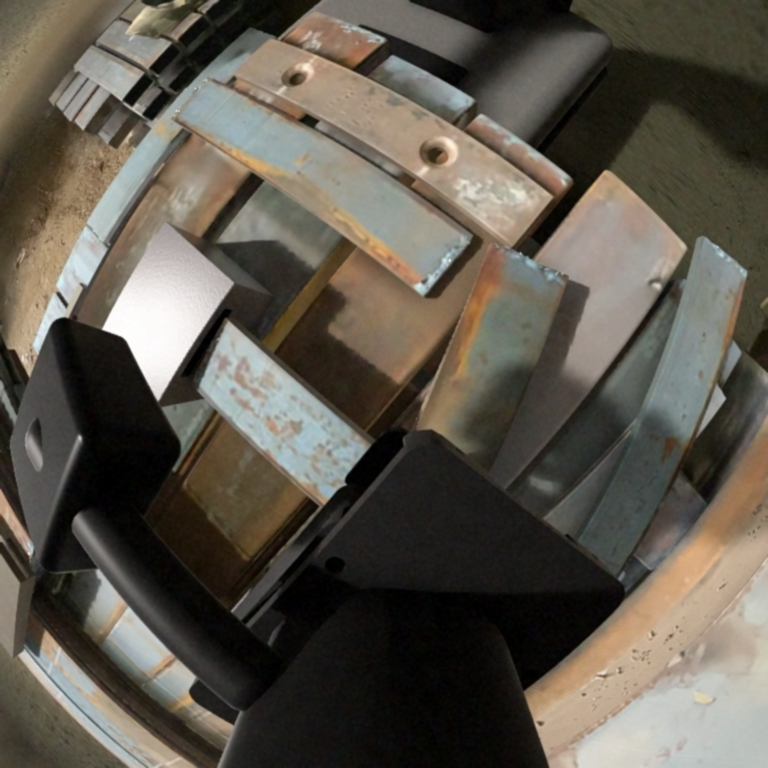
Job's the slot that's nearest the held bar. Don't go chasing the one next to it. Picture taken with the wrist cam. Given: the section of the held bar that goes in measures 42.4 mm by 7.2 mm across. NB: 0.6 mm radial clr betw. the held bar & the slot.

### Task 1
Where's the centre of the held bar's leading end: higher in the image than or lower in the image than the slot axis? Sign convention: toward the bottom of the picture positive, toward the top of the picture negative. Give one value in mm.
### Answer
0.7
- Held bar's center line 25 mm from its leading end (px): (241, 381)
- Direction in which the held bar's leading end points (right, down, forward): [-0.77, -0.63, 0.12]
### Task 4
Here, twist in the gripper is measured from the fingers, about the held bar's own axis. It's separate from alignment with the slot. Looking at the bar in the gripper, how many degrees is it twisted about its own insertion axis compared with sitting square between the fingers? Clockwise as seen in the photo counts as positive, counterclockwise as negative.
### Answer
-11°
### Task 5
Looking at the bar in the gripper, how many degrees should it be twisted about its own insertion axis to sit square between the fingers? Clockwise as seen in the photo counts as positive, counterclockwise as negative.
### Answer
11°
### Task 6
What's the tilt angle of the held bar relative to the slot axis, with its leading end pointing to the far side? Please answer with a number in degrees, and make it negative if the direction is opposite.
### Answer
4
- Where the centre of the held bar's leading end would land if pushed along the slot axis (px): (206, 347)
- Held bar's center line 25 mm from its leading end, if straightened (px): (242, 382)
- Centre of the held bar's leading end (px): (209, 350)
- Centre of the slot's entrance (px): (204, 344)
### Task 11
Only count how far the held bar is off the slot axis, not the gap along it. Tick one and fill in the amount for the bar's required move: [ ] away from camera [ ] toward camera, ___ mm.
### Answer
Toward camera, 4.0 mm
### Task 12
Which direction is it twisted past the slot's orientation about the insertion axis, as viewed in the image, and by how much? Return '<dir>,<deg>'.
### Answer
counterclockwise,9
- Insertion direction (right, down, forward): [-0.76, -0.65, 0.05]
